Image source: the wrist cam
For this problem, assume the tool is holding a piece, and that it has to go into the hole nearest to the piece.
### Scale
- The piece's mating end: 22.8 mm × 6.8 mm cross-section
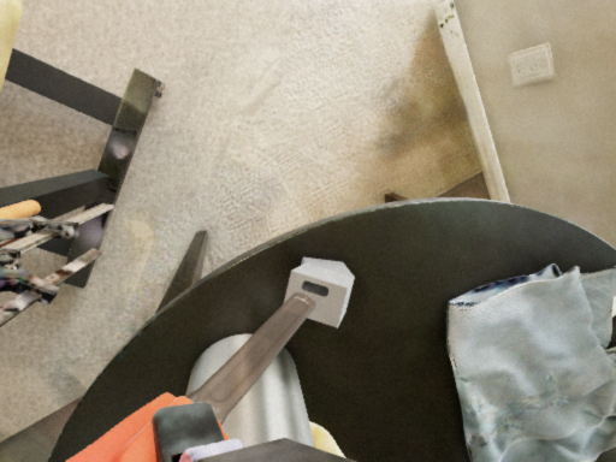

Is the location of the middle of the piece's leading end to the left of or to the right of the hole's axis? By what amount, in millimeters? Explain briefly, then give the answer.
Leading end at [306, 298], hole at [315, 288]
Gap along the axis ≈ 2.0 mm
Pushed straight in, it lands at [307, 298]
Its miss has a component of 7.7 px left
Scale that way ≈ 1.06 px/mm
Offset = 7.7 / 1.06 = 7.3 mm
=> Left, 7.3 mm
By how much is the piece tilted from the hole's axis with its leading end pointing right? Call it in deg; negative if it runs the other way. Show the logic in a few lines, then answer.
Leading end at [306, 298]
50 mm back along its center line: [290, 316]
If it were straight, that would be at [289, 314]
The difference has a component of 0.7 px right
At about 1.25 px/mm, that's 0.7 / 1.25 = 0.6 mm
Its back end leans asin(0.6 / 50) = 1° that way, so its leading end points left
=> -1
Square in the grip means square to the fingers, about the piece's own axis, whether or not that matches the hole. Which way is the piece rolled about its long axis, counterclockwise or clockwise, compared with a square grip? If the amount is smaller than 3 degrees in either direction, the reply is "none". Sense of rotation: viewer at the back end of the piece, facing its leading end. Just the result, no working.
Clockwise
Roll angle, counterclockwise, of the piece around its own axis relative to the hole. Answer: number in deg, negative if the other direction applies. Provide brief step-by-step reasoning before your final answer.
Across its leading end, its midline runs from [300, 294] to [313, 302]
Matched to the hole, that would run from [299, 296] to [313, 300]
So it's rolled about 13° clockwise
=> -13
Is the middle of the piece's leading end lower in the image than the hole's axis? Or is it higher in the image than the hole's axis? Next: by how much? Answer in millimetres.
Lower, 9.2 mm
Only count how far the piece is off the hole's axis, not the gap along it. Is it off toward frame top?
No
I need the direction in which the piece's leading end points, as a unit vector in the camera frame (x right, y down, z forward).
[0.25, -0.07, 0.97]
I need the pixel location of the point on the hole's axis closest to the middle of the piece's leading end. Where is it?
[314, 289]
